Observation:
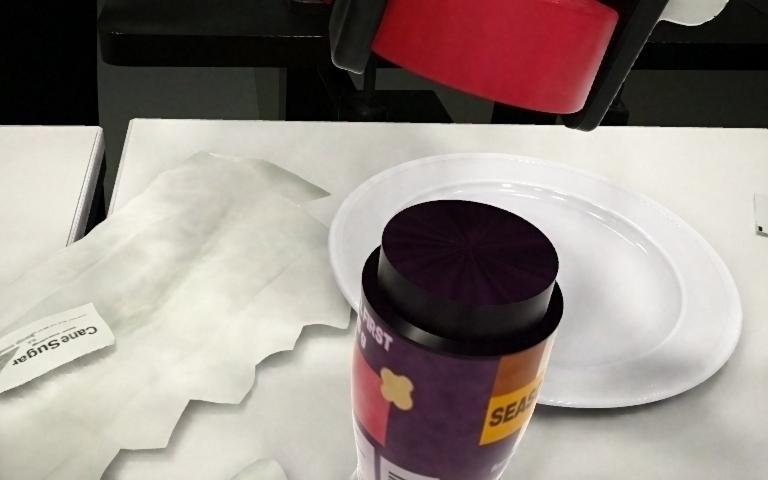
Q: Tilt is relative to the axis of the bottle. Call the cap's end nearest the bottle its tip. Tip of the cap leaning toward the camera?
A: Yes
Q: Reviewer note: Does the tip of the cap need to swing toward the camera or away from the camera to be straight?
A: The tip needs to swing 12° away from the camera.
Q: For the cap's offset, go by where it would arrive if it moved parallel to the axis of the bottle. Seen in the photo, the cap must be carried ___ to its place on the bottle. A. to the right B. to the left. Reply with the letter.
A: A
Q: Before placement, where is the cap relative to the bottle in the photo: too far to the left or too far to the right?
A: It's too far to the left.
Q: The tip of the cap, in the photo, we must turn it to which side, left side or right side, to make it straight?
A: right
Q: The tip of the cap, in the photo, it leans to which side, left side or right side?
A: left
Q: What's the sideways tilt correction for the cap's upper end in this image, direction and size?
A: Left, 9°
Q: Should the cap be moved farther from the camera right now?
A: No
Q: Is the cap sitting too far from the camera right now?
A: Yes
